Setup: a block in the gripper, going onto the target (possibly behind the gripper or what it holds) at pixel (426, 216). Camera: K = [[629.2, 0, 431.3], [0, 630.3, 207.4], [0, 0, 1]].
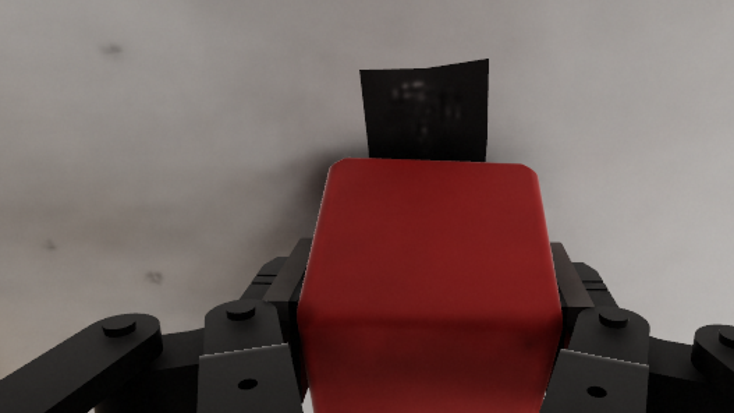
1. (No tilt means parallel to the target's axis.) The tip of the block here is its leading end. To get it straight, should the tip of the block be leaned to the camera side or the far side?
Lean it 3° to the far side.
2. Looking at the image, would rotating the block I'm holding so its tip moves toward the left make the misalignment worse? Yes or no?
No
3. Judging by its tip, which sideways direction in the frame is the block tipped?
Right
